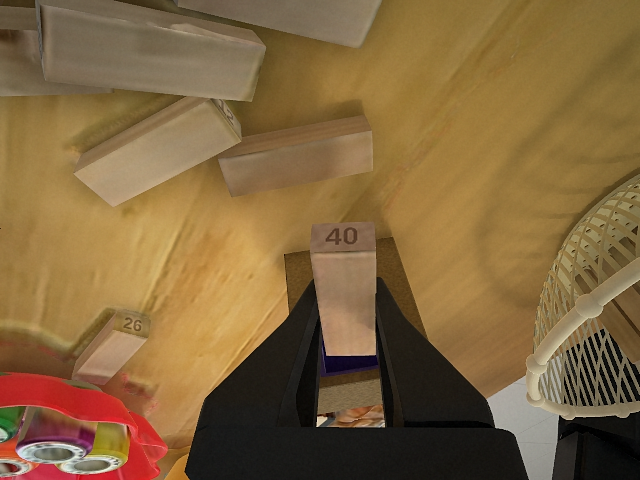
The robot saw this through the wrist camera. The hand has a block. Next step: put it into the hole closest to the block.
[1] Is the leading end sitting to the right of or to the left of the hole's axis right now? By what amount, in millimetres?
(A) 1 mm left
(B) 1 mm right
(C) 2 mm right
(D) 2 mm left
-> B

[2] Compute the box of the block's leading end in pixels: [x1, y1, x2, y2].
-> [326, 328, 375, 356]

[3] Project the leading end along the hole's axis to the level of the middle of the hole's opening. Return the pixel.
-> [352, 355]

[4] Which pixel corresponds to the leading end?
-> [350, 342]

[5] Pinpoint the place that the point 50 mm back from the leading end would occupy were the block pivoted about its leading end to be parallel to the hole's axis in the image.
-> [343, 271]

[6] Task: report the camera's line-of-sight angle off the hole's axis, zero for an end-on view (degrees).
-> 28 deg

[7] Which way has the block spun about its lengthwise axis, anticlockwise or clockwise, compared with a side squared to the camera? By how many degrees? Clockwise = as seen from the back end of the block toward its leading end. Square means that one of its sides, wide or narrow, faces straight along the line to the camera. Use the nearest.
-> clockwise, 3 deg

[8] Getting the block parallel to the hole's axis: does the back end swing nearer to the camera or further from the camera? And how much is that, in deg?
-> nearer, 1 deg

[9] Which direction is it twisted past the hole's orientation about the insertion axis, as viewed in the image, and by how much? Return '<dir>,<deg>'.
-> clockwise,9

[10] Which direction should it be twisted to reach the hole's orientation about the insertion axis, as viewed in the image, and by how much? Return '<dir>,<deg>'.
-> counterclockwise,9

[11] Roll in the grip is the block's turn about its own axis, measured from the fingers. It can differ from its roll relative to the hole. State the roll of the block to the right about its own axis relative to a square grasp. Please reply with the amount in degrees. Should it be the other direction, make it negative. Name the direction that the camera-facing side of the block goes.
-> 0

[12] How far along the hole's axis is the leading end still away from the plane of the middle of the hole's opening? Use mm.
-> 12 mm

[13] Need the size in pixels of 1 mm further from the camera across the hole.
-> 2.0

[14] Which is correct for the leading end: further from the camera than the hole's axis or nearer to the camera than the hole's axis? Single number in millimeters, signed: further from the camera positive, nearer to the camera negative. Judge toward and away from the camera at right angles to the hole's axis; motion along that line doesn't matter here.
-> -2

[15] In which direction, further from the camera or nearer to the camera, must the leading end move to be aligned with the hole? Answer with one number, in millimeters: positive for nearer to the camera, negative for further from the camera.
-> -2

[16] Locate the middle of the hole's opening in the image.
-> [350, 351]

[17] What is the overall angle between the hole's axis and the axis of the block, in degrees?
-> 2 deg
